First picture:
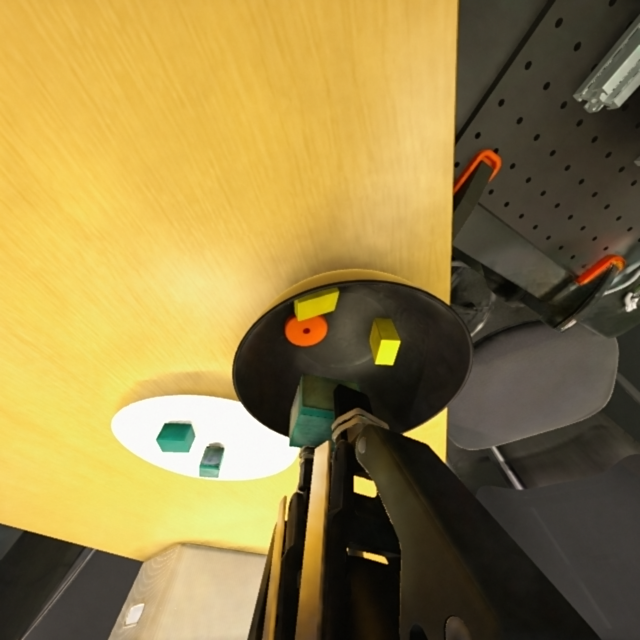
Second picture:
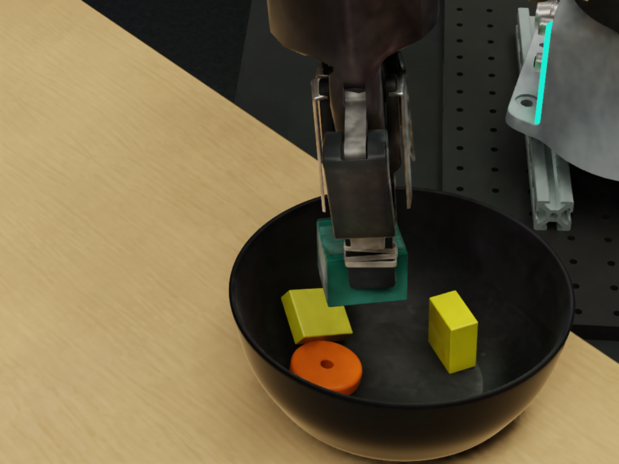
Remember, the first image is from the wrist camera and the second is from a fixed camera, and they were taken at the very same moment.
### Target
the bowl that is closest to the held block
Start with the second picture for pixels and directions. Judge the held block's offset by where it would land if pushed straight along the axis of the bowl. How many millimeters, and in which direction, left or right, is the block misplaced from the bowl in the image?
20 mm, left

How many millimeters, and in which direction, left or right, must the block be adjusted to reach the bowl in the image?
20 mm, right

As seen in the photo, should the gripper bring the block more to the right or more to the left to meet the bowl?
It should bring it more to the right.

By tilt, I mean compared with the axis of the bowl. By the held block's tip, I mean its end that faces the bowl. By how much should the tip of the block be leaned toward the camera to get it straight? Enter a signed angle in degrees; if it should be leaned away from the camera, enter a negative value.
-6°

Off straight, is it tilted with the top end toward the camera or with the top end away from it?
Top away

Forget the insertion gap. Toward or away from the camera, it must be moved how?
Away from the camera

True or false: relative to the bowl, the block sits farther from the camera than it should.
False

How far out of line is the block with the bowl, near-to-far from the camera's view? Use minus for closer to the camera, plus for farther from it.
-10 mm

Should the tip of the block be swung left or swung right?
It should be swung left.
